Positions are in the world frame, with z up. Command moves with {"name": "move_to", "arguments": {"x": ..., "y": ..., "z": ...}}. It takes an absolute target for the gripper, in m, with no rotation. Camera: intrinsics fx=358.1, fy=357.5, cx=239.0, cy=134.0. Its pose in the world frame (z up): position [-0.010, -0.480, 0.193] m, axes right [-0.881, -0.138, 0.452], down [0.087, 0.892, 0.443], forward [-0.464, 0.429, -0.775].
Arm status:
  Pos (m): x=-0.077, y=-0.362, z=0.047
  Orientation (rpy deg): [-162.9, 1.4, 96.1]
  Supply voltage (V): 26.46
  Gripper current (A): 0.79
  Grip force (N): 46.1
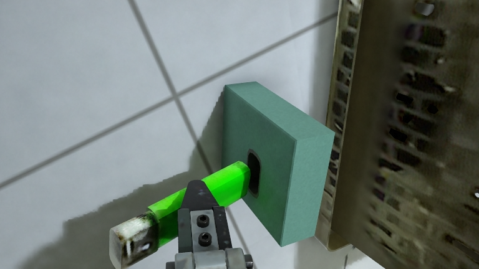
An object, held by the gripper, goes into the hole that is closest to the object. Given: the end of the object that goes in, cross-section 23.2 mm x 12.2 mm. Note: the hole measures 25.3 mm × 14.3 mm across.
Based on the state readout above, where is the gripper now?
x=-0.077, y=-0.362, z=0.047
